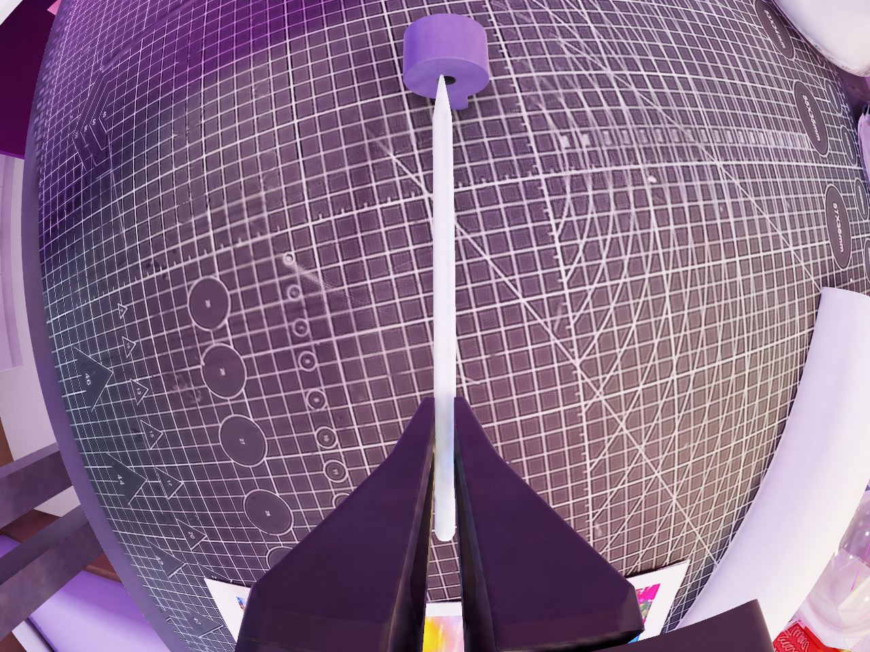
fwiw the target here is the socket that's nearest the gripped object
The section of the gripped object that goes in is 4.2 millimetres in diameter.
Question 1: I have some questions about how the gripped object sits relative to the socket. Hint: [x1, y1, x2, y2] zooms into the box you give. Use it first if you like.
[350, 30, 490, 170]
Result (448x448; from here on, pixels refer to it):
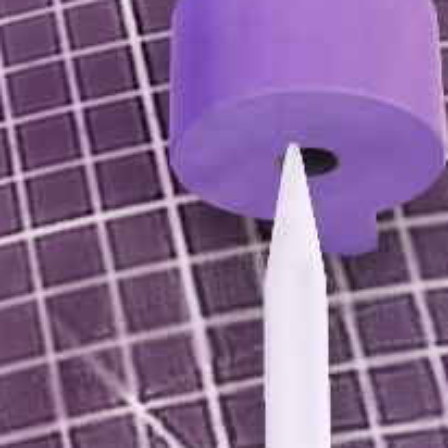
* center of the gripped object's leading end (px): (293, 145)
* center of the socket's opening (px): (308, 162)
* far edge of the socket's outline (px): (308, 176)
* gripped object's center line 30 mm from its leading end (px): (297, 378)
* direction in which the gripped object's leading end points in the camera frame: [-0.01, -1.00, 0.01]
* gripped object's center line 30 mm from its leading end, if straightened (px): (298, 391)
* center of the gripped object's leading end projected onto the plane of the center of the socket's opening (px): (292, 123)
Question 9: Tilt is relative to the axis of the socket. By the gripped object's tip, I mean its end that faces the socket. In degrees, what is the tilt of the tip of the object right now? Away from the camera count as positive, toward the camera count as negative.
+7°
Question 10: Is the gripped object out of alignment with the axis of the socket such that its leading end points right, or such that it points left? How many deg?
0°
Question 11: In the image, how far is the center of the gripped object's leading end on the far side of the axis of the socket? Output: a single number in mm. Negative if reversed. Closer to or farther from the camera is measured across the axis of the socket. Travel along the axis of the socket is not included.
-8.9
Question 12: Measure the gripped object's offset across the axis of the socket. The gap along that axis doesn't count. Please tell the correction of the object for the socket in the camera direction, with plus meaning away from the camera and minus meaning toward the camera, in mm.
+8.9 mm
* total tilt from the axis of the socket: 7°
